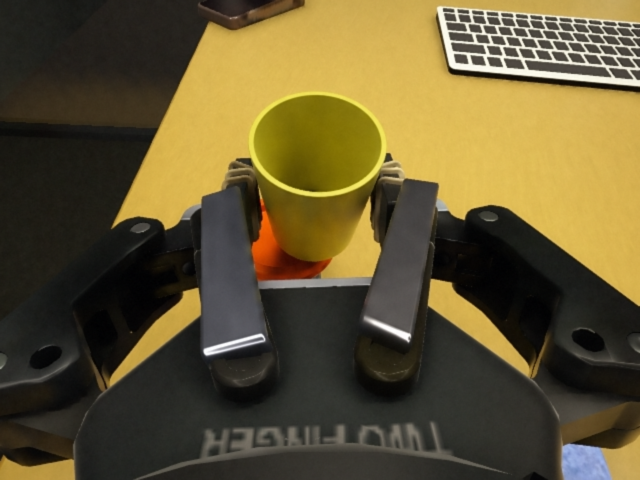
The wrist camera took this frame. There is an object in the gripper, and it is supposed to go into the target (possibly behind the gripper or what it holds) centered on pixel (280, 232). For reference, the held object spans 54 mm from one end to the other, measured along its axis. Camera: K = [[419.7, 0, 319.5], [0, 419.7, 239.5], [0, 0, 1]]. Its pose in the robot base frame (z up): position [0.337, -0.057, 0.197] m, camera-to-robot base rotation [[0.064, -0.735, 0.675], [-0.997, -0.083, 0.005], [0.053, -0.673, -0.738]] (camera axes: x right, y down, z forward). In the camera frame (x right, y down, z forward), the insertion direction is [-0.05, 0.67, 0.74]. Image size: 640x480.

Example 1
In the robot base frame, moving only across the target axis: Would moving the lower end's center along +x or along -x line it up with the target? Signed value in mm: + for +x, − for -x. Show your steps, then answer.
Move right ≈ -14.6 mm, along [0.09, -1.00, 0.00]
Move farther from the camera ≈ 2.7 mm, along [1.00, 0.09, 0.00]
x: -14.6 × 0.09 + 2.7 × 1.0 = 1.4 mm
=> 1.4
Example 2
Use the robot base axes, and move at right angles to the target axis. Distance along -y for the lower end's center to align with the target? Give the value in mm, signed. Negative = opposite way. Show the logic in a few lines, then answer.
Move right ≈ -14.6 mm, along [0.09, -1.00, 0.00]
Move farther from the camera ≈ 2.7 mm, along [1.00, 0.09, 0.00]
y: -14.6 × -1.0 + 2.7 × 0.09 = 14.8 mm
=> -14.8
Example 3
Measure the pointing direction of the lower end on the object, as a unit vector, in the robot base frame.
[0.23, 0.01, -0.97]
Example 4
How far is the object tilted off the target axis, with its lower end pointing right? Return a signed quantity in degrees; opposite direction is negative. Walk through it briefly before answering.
Lower end at (313, 225)
50 mm back along its center line: (317, 147)
If it were straight, that would be at (319, 125)
The difference has a component of 2.1 px left
At about 2.93 px/mm, that's 2.1 / 2.93 = 0.7 mm
Its top leans asin(0.7 / 50) = 1° that way, so its lower end points right
=> 1
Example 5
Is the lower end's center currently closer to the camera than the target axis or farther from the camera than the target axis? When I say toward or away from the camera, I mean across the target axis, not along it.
closer
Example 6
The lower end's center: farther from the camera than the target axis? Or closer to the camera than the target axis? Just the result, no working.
closer
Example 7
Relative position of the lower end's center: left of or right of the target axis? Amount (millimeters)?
right, 14.6 mm
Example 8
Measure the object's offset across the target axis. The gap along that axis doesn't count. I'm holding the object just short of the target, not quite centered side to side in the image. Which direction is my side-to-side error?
Rightward.
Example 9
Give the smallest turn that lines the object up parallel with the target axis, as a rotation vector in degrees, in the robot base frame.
[0, 13, 0]
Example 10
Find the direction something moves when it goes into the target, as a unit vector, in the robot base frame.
[0.00, 0.00, -1.00]
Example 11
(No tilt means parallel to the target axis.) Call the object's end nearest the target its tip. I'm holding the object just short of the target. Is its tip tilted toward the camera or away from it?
Away from the camera.
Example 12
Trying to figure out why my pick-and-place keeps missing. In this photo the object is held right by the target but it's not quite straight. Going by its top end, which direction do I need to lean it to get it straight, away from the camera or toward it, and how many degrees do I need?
Away from the camera, 13°
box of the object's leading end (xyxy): [271, 191, 354, 262]
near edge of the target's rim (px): (278, 266)
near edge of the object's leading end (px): (313, 262)
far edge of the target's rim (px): (281, 202)
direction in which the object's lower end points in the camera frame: [-0.04, 0.49, 0.87]
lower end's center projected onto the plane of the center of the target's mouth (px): (312, 237)
